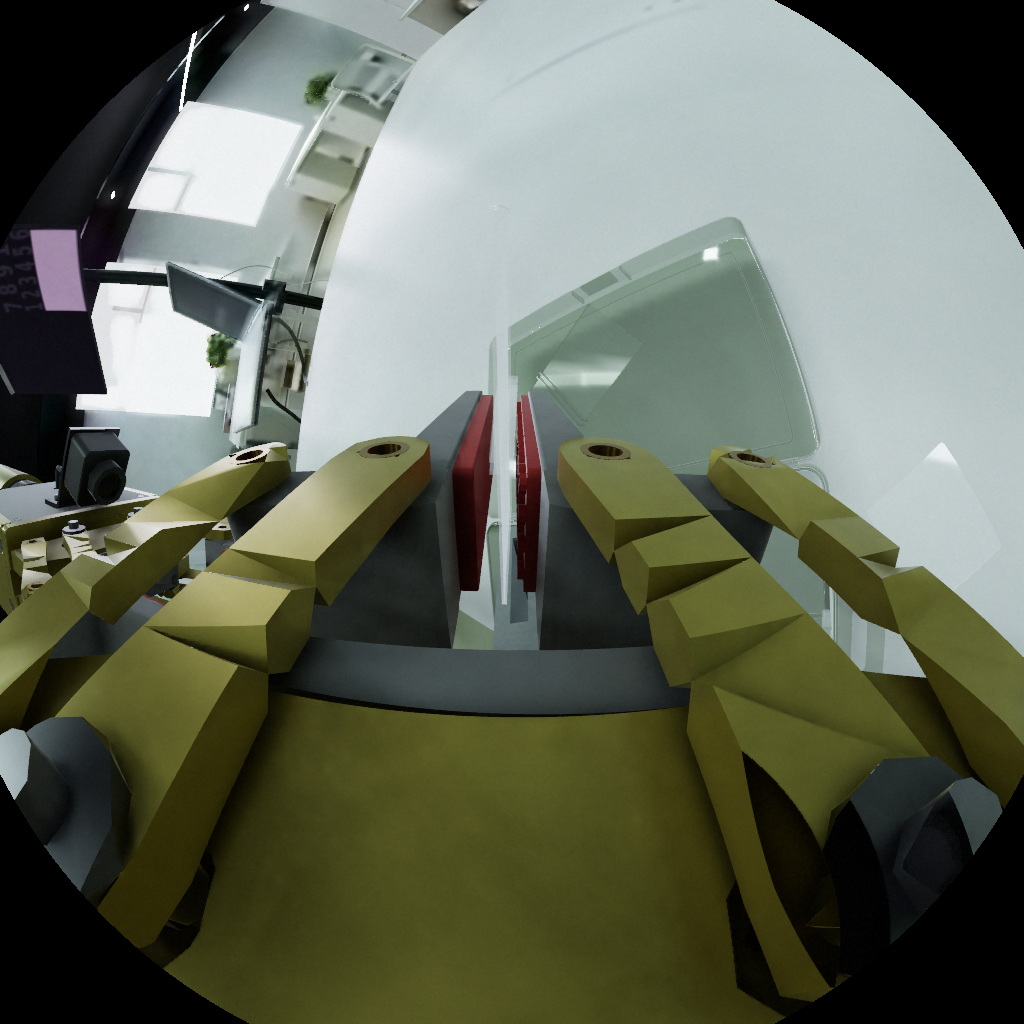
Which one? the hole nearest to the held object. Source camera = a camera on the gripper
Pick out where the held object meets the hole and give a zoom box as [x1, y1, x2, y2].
[90, 110, 700, 720]
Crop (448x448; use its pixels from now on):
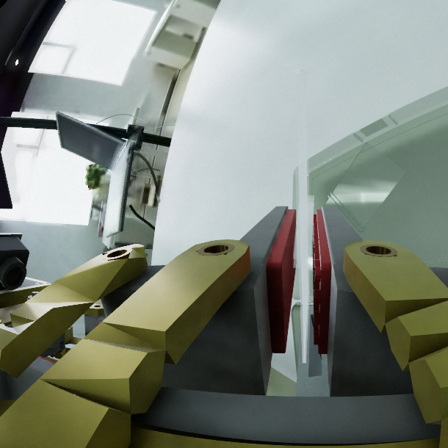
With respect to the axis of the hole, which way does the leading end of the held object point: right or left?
left
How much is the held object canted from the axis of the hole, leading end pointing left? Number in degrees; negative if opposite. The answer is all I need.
9
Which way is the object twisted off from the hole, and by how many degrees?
Clockwise, 3°
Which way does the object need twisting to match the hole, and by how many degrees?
Counterclockwise, 3°
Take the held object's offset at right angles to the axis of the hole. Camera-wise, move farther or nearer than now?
Nearer
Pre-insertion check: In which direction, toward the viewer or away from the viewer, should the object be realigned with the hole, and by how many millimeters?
Toward the viewer, 2.9 mm
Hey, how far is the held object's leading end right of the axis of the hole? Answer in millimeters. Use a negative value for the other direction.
-2.2
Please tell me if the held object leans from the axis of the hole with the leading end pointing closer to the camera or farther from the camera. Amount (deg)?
17 degrees farther
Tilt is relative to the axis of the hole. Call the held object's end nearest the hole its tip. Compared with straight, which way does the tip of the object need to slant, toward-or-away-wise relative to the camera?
Toward the camera
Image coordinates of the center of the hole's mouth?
x=315, y=340
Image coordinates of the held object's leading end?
x=306, y=324
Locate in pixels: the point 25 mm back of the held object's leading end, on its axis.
x=305, y=286
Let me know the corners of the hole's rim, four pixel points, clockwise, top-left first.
x=310, y=314, x=320, y=312, x=321, y=375, x=308, y=377
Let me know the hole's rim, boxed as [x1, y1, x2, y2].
[308, 312, 321, 377]
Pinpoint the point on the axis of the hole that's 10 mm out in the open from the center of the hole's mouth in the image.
x=311, y=324
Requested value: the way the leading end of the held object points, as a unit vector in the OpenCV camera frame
[0.00, 0.73, 0.68]
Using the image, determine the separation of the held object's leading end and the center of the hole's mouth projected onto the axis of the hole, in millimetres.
8.9
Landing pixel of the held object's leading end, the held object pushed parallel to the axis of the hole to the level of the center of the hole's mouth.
x=310, y=338
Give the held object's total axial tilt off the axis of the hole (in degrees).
19
